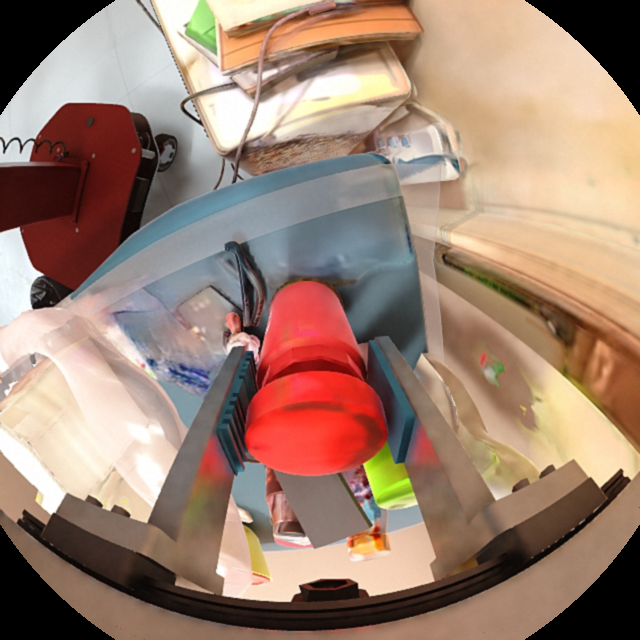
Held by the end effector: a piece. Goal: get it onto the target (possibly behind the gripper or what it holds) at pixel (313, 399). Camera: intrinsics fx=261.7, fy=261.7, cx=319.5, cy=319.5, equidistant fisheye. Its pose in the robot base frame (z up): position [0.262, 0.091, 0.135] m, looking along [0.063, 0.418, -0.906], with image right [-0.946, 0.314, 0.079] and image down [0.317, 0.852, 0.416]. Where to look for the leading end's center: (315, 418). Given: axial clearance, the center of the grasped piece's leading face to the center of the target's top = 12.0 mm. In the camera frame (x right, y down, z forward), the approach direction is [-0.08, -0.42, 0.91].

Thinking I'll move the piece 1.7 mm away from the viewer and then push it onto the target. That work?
No. Tilt the piece's tail end 6° toward the viewer, pivoting on its leading end. Then make that move, and guide it straight on.
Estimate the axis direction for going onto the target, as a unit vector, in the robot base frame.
[0.00, 0.00, -1.00]
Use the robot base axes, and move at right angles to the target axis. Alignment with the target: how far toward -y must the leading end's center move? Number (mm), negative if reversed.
-1.6
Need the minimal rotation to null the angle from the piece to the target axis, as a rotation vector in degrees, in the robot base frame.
[6, -3, 0]
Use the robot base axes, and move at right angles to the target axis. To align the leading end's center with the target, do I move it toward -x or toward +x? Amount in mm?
0.3 mm +x
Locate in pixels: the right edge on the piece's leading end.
(381, 412)
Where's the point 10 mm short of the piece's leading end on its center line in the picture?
(316, 442)
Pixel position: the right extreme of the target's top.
(365, 394)
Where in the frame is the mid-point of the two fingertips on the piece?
(312, 366)
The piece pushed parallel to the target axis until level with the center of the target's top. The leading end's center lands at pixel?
(313, 396)
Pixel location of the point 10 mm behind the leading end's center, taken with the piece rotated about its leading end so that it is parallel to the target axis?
(317, 440)
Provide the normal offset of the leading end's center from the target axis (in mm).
1.7
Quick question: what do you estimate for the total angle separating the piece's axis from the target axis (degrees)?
6
